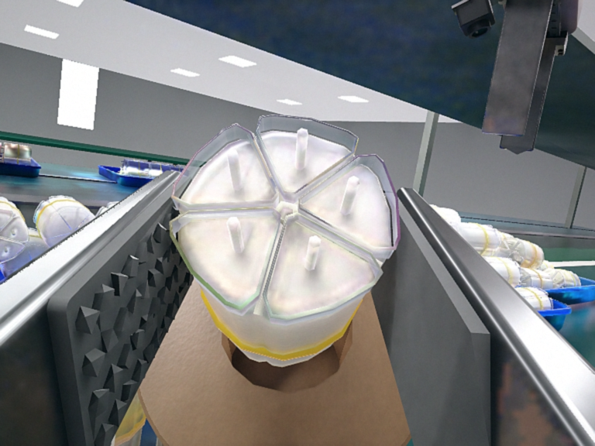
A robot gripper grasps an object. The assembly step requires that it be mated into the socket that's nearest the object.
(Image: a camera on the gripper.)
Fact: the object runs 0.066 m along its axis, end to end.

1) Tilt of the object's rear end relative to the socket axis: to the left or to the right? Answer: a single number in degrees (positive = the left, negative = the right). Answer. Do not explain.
-1
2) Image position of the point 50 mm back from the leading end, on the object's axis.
[285, 226]
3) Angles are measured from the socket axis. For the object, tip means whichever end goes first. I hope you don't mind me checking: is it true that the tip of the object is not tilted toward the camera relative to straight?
Yes
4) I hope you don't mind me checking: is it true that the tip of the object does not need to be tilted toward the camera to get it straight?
No
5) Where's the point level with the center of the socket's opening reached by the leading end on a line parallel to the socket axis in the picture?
[281, 323]
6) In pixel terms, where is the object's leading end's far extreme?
[284, 242]
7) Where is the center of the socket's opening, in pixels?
[287, 324]
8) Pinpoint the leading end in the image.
[282, 300]
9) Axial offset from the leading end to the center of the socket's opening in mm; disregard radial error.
15.4 mm
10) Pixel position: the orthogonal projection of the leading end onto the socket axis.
[288, 301]
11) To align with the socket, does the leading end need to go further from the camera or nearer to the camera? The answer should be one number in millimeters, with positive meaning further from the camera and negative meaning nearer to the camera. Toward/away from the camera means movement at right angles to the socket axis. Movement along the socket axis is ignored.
-0.3
